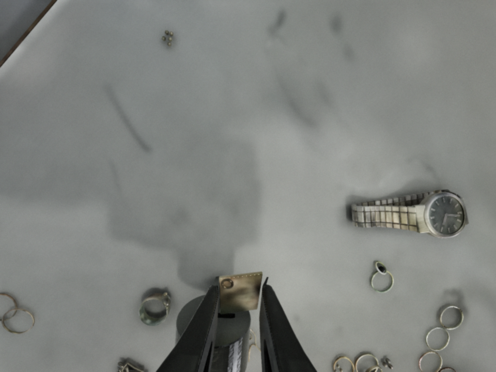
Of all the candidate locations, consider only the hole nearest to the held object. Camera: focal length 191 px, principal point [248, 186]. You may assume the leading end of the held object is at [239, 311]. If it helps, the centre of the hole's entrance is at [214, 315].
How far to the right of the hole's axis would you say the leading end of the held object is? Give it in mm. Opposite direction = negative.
12
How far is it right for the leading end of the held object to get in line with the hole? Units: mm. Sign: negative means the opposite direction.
-12
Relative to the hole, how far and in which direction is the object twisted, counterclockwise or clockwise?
It's twisted 6.7° counterclockwise.
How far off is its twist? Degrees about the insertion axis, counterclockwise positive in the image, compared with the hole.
+6.7
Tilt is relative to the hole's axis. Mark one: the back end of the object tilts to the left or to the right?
left
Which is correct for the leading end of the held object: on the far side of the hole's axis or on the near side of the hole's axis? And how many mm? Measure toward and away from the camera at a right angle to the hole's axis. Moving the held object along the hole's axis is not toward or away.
6 mm to the near side
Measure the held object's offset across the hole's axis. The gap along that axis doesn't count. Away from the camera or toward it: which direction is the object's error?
Toward the camera.
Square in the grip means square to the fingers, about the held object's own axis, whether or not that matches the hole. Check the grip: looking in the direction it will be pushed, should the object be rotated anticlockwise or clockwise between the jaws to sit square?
It should be rotated clockwise between the jaws.
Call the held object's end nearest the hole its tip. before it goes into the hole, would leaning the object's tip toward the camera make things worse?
no
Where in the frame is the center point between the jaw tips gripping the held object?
[240, 293]
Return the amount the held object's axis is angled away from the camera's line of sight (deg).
25.8
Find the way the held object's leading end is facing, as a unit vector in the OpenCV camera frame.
[-0.01, 0.86, 0.52]
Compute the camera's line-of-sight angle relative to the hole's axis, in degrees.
53.0
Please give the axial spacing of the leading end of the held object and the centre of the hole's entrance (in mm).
7
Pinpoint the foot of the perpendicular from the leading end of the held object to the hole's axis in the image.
[215, 302]
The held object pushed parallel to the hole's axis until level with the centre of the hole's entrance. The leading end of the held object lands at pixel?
[238, 324]
